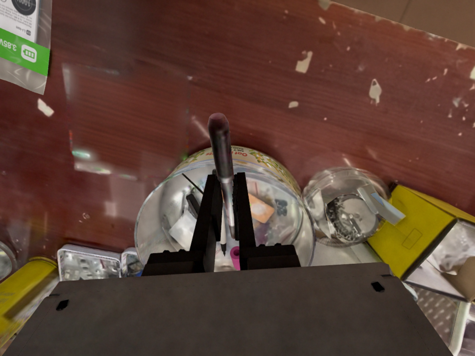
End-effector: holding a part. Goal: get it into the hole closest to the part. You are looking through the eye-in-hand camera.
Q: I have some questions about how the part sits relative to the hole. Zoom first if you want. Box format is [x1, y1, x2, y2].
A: [190, 180, 290, 280]
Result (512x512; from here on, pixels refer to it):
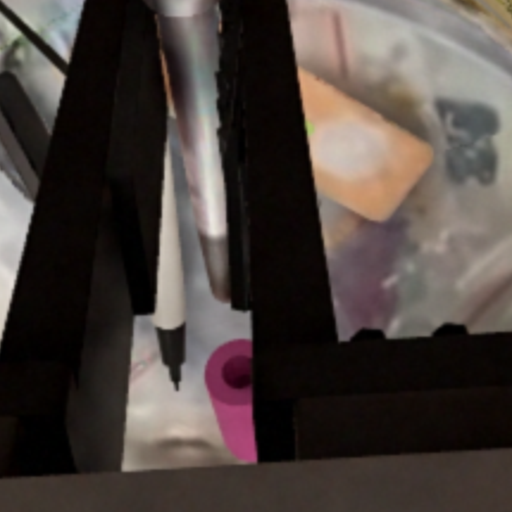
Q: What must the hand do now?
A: Tilt the part's tail end 3° left, pivoting on its leading end. Move the part 2.2 mm left and 1.8 mm away from the camera. Then slide it straight in.
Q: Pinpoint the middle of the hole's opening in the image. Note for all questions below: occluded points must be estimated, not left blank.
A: (239, 371)
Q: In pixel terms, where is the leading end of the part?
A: (228, 289)
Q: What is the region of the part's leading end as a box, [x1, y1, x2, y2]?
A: [211, 274, 245, 305]
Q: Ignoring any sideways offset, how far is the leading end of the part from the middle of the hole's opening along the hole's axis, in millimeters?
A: 40.8 mm
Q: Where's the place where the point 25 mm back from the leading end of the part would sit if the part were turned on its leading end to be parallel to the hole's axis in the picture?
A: (211, 224)
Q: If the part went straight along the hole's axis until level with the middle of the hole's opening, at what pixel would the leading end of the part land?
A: (250, 376)
